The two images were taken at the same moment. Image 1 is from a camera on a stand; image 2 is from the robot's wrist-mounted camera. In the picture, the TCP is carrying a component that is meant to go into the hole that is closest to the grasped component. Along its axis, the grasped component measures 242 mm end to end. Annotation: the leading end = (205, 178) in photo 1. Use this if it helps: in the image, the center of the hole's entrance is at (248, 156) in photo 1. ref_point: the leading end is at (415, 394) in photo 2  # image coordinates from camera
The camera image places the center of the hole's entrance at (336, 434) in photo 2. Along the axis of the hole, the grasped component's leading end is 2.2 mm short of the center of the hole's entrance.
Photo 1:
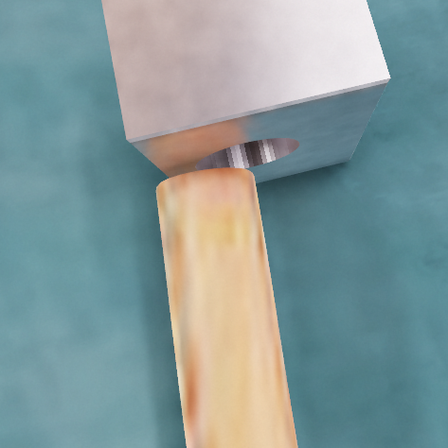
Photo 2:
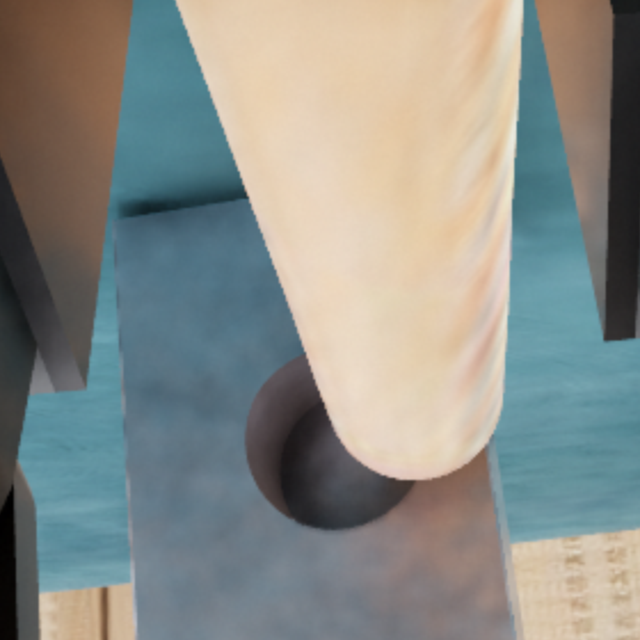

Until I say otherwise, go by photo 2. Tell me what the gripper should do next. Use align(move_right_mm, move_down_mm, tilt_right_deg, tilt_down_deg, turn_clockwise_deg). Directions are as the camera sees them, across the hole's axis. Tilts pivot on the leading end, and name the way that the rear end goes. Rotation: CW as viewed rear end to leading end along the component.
align(-12.0, 5.3, -4, 2, 0)

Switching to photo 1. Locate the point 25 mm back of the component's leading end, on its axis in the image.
(218, 272)

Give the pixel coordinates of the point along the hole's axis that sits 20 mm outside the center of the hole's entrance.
(265, 230)

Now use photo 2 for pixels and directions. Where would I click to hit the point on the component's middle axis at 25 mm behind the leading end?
(407, 347)

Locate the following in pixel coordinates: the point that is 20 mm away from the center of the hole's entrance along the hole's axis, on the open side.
(314, 405)

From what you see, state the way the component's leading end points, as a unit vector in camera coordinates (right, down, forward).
[0.04, 0.41, 0.91]

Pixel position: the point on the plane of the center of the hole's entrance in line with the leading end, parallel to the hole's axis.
(416, 397)

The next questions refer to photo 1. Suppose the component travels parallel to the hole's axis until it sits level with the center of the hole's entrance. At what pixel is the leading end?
(203, 170)

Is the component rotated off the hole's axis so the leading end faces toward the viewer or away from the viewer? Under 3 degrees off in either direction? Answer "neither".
neither
